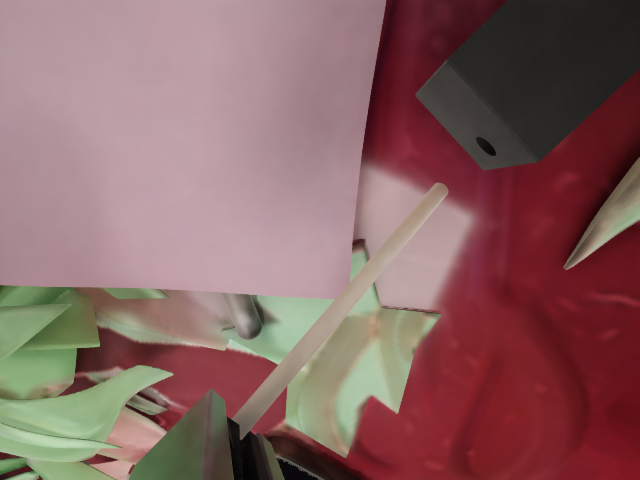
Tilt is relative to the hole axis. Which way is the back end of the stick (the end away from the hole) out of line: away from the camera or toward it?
Toward it
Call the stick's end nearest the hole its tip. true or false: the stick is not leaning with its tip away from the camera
false
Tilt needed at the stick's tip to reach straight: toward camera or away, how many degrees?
Toward, 25.0°
